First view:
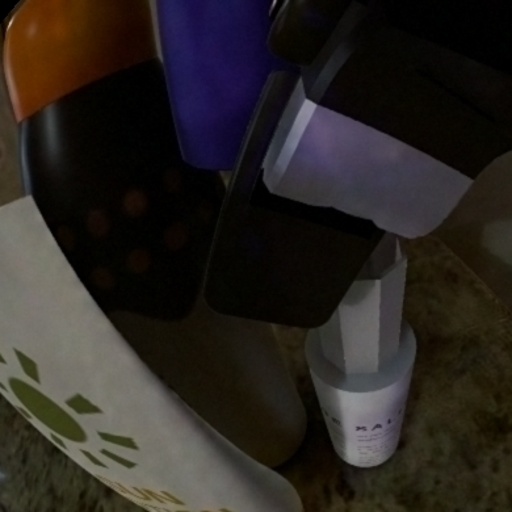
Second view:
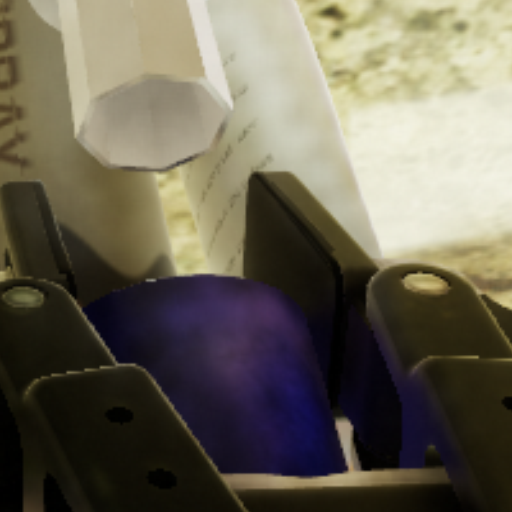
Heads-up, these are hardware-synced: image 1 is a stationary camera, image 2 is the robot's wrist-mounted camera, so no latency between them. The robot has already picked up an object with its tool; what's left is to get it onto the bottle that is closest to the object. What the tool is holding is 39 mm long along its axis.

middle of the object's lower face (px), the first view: (280, 129)
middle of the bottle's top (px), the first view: (356, 247)
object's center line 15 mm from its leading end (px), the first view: (272, 47)
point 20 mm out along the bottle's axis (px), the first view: (353, 167)
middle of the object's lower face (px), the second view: (177, 341)
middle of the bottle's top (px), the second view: (153, 125)
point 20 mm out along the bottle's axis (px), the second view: (175, 233)
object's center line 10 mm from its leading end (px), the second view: (190, 407)
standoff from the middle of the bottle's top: 30 mm
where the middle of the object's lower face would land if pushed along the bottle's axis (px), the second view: (147, 178)
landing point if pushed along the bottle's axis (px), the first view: (299, 258)
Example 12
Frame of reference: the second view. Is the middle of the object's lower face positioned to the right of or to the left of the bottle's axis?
left
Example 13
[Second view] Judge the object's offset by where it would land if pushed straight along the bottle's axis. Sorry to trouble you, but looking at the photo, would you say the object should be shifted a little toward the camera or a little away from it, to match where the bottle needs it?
toward
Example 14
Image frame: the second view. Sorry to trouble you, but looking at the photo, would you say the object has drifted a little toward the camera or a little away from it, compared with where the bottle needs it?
away
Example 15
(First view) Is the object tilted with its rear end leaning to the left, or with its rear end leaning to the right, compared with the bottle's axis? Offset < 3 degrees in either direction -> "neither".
neither
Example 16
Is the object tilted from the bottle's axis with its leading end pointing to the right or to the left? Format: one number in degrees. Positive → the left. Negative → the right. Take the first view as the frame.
1
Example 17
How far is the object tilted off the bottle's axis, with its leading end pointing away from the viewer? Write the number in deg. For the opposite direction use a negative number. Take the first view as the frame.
1
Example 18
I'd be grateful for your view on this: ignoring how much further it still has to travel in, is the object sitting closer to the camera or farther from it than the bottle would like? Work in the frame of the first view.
closer
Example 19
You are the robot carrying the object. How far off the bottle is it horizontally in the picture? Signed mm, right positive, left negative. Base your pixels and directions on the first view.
-13 mm
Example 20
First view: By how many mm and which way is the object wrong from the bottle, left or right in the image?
13 mm left
